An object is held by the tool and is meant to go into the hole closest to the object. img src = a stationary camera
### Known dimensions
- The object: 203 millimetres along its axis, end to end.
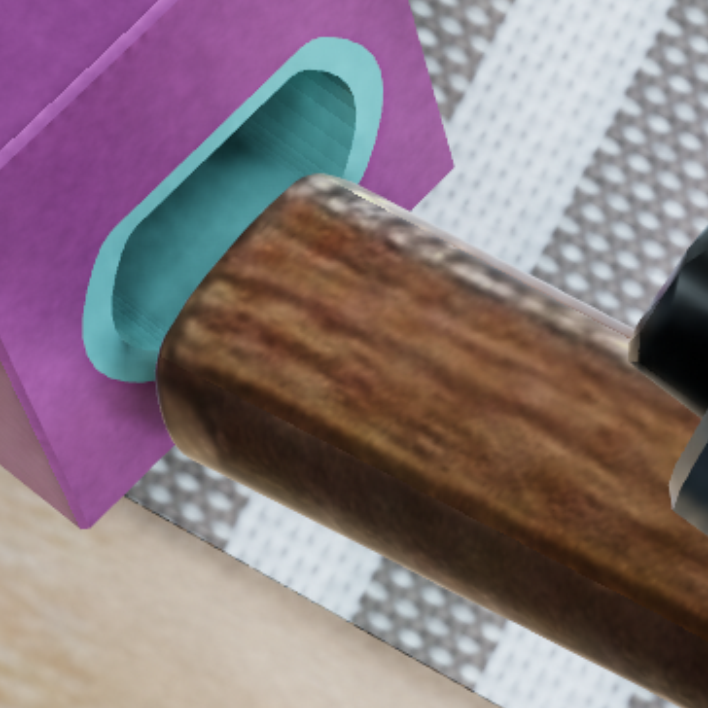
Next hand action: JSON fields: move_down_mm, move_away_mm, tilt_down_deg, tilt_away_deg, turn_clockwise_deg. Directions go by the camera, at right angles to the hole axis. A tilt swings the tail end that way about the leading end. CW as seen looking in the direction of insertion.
{"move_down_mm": -4.3, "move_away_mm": -1.7, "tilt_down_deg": 8, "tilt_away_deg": 5, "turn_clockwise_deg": 0}
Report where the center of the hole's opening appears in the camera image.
(235, 211)
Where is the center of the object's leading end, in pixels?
(237, 301)
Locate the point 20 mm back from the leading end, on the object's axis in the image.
(494, 435)
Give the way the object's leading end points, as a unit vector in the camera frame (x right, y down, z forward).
[-0.76, -0.39, 0.52]
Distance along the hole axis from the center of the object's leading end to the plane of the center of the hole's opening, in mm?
3 mm
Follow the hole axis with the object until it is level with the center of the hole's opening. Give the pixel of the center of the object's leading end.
(204, 277)
